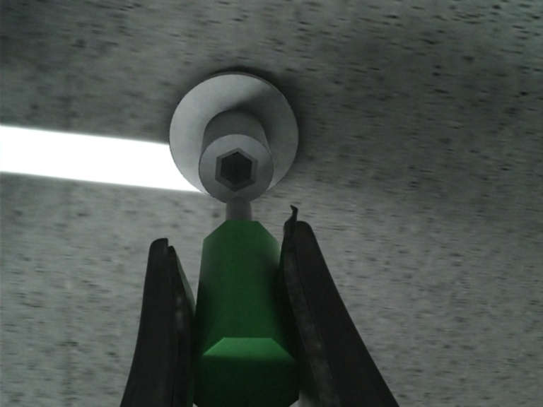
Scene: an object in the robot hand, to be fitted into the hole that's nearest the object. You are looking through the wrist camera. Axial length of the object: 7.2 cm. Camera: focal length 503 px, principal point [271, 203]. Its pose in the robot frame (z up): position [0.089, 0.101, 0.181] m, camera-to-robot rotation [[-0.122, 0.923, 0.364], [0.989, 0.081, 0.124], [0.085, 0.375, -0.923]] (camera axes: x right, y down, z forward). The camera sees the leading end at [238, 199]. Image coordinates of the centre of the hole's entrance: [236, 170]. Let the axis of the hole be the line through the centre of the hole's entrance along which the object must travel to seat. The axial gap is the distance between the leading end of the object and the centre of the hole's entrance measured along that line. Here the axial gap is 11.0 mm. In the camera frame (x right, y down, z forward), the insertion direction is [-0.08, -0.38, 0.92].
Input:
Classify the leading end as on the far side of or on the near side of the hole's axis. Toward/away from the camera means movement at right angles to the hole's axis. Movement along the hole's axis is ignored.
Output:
Far side

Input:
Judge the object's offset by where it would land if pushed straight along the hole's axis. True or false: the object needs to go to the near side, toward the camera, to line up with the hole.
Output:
True

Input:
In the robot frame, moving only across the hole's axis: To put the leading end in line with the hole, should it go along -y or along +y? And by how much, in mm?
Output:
-y, 1 mm

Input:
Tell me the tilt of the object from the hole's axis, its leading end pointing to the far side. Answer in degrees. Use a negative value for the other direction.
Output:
0

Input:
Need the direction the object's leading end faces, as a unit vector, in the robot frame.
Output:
[0.00, 0.01, -1.00]

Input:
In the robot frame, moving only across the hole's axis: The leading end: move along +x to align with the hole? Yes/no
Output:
No

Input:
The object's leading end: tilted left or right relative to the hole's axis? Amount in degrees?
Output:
Right, 1 degree

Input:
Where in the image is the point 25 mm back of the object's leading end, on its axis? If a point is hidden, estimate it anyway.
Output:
[239, 239]

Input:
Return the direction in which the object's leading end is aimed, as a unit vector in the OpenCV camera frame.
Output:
[-0.08, -0.37, 0.93]

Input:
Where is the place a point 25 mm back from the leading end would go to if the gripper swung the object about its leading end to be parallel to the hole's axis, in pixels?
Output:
[240, 239]

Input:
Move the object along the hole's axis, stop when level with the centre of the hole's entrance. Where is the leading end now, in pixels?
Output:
[237, 186]

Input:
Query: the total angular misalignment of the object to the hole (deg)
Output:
1 degree

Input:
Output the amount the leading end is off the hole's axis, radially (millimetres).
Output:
5 mm
